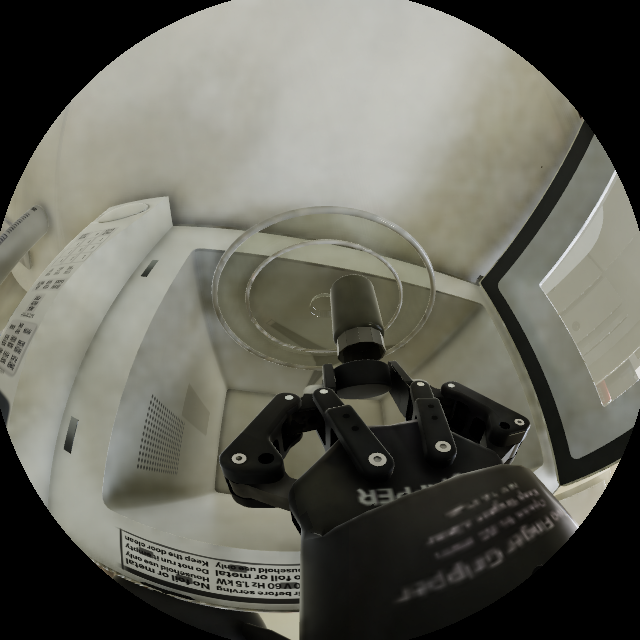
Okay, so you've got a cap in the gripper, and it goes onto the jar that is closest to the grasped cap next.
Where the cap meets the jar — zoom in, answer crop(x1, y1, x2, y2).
crop(310, 300, 410, 400)
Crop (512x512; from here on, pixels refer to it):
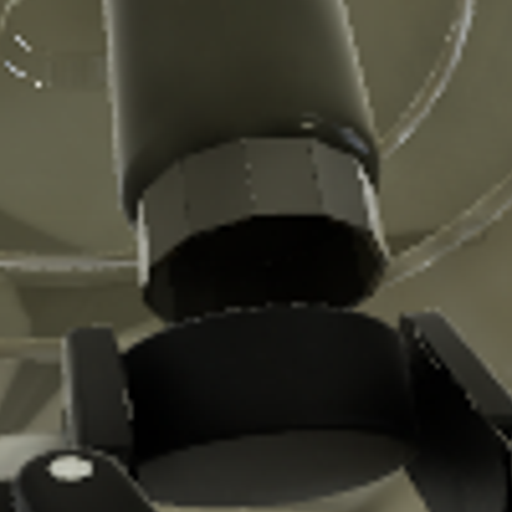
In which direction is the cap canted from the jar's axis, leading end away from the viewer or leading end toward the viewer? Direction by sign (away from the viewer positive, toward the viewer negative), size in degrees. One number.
-6
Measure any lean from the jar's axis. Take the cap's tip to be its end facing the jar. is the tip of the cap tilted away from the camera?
no
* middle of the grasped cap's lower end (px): (256, 360)
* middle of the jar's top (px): (265, 282)
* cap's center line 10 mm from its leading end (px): (263, 426)
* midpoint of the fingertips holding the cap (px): (252, 390)
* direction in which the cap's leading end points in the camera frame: [-0.02, -0.83, 0.55]
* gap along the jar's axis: 12.3 mm
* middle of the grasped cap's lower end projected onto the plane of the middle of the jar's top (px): (247, 287)
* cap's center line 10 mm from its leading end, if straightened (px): (264, 423)
